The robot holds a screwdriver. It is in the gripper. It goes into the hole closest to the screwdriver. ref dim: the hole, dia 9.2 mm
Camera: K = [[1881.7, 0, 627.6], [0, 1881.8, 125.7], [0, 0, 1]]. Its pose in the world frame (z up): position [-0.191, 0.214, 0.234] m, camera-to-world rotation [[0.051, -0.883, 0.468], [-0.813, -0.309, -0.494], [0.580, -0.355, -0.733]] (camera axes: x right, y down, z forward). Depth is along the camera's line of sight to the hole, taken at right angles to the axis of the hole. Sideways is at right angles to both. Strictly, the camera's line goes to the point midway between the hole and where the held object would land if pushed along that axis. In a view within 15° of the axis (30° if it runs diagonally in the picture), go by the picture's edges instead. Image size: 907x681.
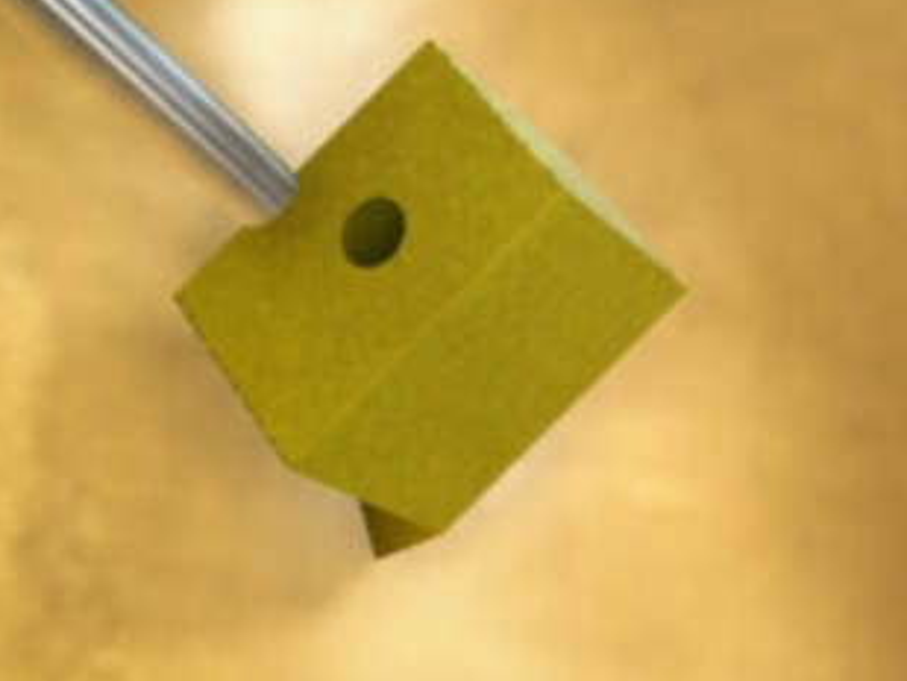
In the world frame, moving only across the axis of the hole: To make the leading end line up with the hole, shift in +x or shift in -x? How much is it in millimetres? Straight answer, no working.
6.3 mm +x
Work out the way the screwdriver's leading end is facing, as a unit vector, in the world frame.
[-0.17, -0.89, -0.42]
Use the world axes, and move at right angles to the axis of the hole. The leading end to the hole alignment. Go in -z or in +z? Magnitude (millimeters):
3.2 mm -z
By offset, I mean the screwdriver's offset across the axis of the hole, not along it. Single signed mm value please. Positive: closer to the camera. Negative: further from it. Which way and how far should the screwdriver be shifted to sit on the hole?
-6.8
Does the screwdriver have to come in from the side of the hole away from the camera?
No
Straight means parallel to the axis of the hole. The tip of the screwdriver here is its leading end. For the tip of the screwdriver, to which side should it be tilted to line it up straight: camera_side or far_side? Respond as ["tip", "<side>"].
["tip", "far_side"]
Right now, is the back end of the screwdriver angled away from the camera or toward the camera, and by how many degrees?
Away from the camera, 11 degrees
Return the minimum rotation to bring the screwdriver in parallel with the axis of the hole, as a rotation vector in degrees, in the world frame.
[5, -6, 12]
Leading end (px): (267, 197)
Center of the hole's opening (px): (373, 232)
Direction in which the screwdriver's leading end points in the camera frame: [0.47, 0.57, 0.67]
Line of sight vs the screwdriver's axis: 54°
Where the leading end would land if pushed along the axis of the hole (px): (397, 277)
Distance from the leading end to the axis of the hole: 7.4 mm
